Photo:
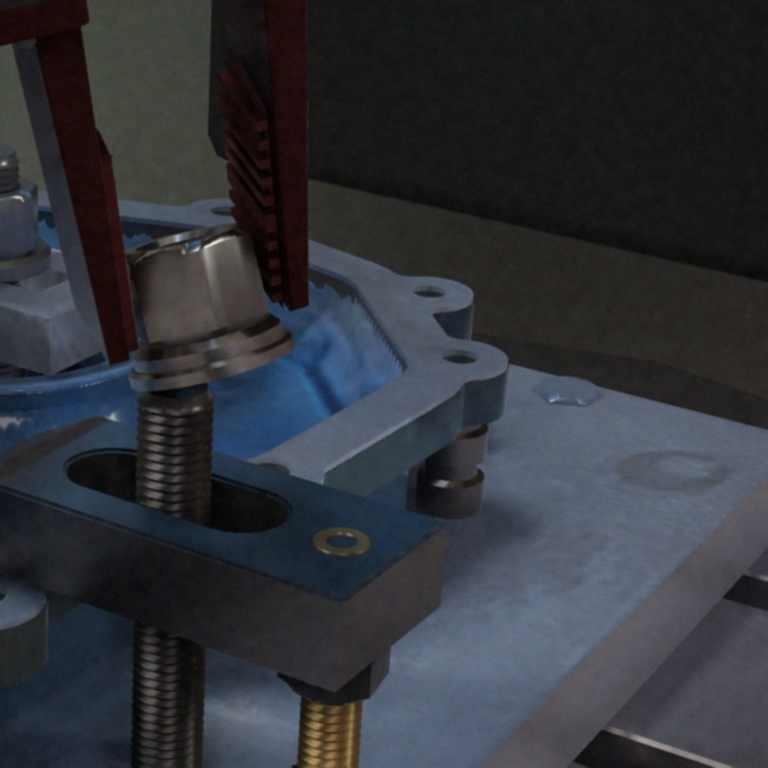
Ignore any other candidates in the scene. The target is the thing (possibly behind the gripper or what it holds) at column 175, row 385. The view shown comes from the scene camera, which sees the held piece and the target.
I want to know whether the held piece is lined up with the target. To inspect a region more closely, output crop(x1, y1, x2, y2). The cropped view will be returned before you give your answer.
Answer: crop(70, 220, 350, 500)
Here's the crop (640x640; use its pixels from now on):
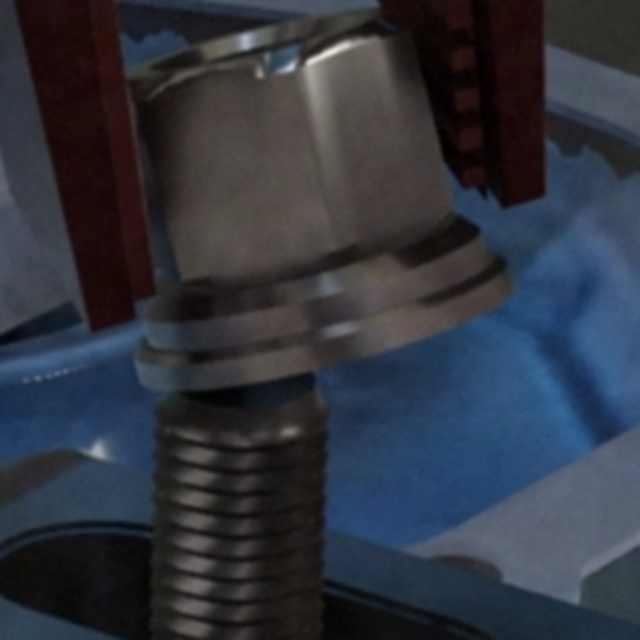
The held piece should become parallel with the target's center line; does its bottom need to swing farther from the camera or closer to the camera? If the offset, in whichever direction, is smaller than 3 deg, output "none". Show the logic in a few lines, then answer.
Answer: If it were straight, the held piece would be seen about 68° from end-on
It's seen about 81° from end-on
Its top leans 81 - 68 = 13° farther from the camera, so its bottom points closer to the camera
Answer: farther
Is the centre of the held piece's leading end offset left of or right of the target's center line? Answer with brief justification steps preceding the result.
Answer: Bottom at (327,333), target at (241,379)
Gap along the axis ≈ 5.6 mm
Pushed straight on, it lands at (325,395)
Its miss has a component of 84.2 px right
Scale that way ≈ 11.97 px/mm
Offset = 84.2 / 11.97 = 7.0 mm
Answer: right
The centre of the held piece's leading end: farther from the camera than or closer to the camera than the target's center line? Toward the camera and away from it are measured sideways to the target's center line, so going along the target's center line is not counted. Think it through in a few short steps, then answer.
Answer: Bottom at (327,333), target at (241,379)
Gap along the axis ≈ 5.6 mm
Pushed straight on, it lands at (325,395)
Its miss has a component of 14.8 px closer to the camera
Scale that way ≈ 4.6 px/mm
Offset = 14.8 / 4.6 = 3.2 mm
Answer: closer
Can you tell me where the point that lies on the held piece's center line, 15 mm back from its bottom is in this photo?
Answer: (282,160)
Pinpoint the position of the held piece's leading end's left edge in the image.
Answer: (140,380)
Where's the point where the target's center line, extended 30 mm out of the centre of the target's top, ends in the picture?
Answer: (249,40)
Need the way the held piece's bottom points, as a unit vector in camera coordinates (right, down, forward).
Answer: [0.23, 0.95, 0.19]
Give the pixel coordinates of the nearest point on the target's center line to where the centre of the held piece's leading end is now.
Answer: (243,316)
